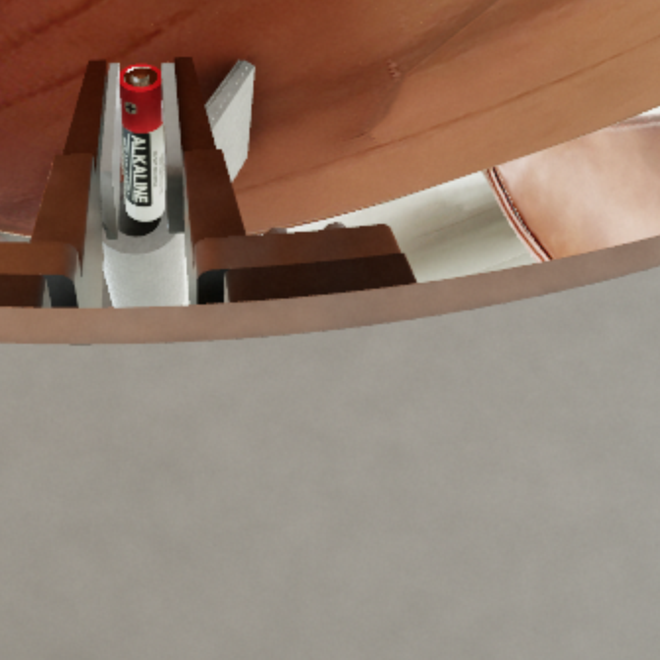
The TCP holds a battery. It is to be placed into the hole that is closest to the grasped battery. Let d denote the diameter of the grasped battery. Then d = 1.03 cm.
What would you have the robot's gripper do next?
Tilt the battery's back end 3.2 degrees to the left and 10.6 degrees nearer to the camera, pivoting on its leading end. Move the battery 0.26 cm to the left. Then push it straight in.
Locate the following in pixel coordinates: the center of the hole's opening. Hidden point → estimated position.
x=136, y=215
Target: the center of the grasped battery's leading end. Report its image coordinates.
x=145, y=207
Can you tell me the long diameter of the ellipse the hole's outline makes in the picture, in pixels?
49 px
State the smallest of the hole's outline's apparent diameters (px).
41 px
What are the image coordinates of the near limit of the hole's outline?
x=139, y=236
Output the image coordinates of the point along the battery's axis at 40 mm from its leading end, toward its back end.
x=141, y=88
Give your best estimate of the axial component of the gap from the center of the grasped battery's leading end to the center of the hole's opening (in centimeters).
0.40 cm
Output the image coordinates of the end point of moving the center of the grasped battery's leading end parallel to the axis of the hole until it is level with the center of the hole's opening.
x=146, y=215
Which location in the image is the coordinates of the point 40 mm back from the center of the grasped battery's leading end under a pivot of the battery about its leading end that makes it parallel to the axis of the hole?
x=134, y=112
